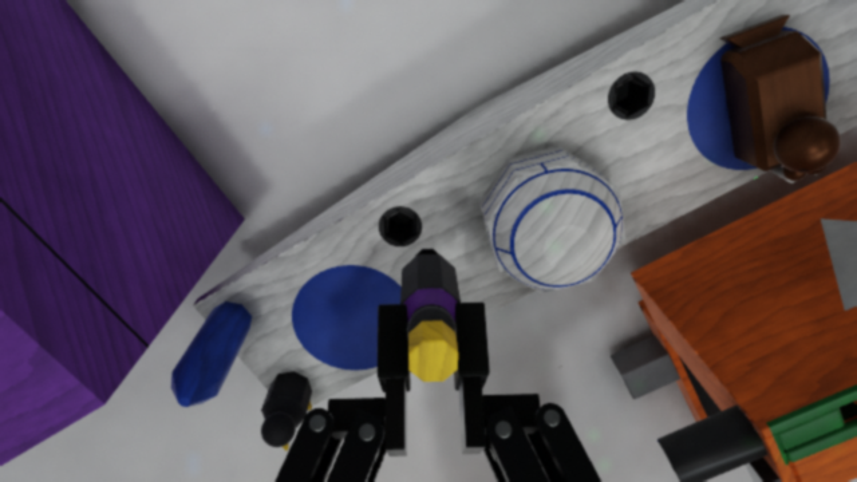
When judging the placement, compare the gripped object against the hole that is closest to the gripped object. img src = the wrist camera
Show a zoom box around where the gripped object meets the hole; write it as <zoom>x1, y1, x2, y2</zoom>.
<zoom>340, 170, 490, 320</zoom>
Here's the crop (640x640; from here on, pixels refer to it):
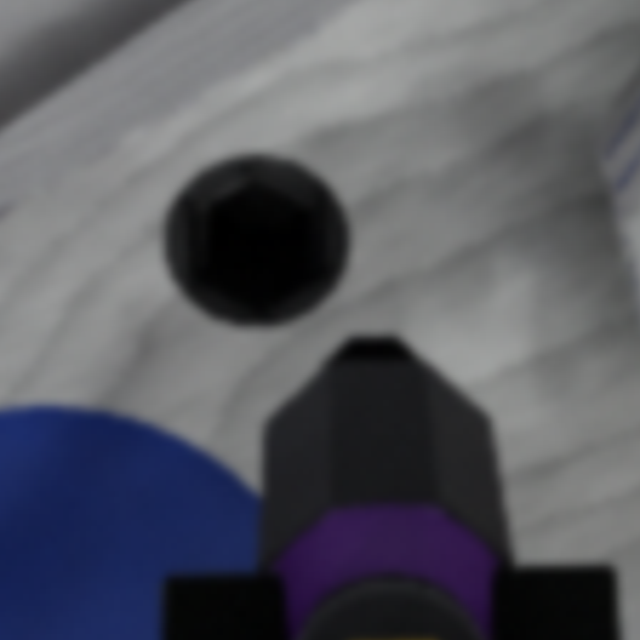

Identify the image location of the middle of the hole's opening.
[256, 242]

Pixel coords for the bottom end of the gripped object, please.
[373, 371]

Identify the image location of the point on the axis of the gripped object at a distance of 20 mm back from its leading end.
[380, 508]

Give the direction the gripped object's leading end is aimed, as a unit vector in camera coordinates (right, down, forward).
[-0.02, -0.38, 0.92]

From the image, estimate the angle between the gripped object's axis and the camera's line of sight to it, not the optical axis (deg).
24.3

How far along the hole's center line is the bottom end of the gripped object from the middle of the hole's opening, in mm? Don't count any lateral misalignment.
20.4 mm

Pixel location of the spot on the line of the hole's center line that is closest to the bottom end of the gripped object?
[251, 356]

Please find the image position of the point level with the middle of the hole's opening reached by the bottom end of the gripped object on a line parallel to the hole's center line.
[365, 255]

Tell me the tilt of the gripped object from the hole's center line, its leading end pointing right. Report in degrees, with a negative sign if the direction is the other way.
0.3

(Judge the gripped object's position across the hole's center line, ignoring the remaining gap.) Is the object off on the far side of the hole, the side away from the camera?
Yes

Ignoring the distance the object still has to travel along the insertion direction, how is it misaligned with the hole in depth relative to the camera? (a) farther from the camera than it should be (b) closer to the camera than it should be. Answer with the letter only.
a
